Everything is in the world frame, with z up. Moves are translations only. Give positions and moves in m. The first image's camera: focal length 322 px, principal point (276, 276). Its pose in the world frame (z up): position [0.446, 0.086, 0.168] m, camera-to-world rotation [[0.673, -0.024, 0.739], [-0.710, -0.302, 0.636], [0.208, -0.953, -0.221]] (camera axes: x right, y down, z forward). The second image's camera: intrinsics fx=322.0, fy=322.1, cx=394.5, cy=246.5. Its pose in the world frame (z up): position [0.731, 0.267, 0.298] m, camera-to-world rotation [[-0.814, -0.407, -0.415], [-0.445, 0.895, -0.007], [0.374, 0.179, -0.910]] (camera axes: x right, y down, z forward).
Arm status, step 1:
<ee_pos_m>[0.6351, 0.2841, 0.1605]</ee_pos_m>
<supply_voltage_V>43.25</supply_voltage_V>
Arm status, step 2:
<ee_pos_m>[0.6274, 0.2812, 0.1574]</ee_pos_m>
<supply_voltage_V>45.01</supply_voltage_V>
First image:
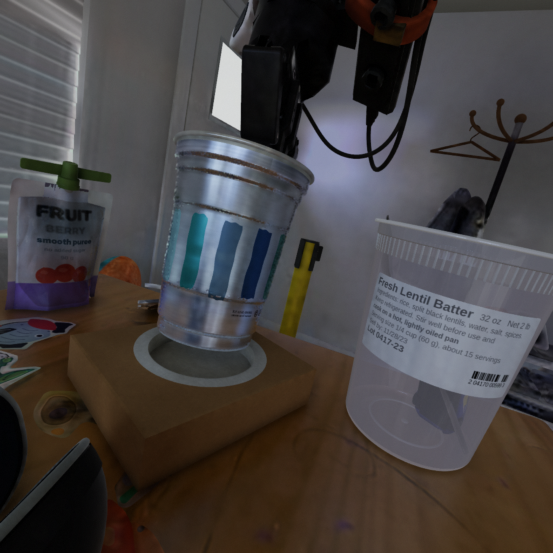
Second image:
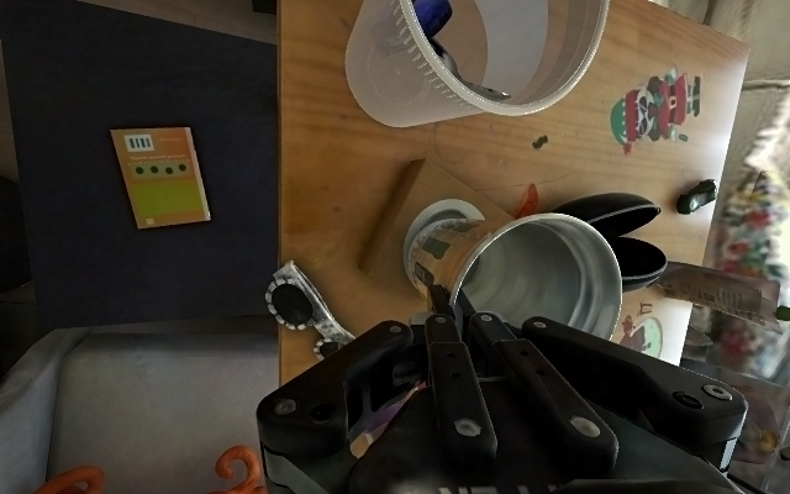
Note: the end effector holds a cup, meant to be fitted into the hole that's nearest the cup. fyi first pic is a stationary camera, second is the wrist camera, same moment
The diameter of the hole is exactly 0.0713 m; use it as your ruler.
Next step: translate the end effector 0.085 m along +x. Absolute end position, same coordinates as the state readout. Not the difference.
[0.7124, 0.2812, 0.1574]
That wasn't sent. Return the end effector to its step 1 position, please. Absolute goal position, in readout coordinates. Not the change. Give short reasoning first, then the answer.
Now at [0.6274, 0.2812, 0.1574]
Move by [0.0077, 0.0029, 0.0031]
x: 0.6274 + 0.0077 = 0.6351
y: 0.2812 + 0.0029 = 0.2841
z: 0.1574 + 0.0031 = 0.1605
Final answer: [0.6351, 0.2841, 0.1605]
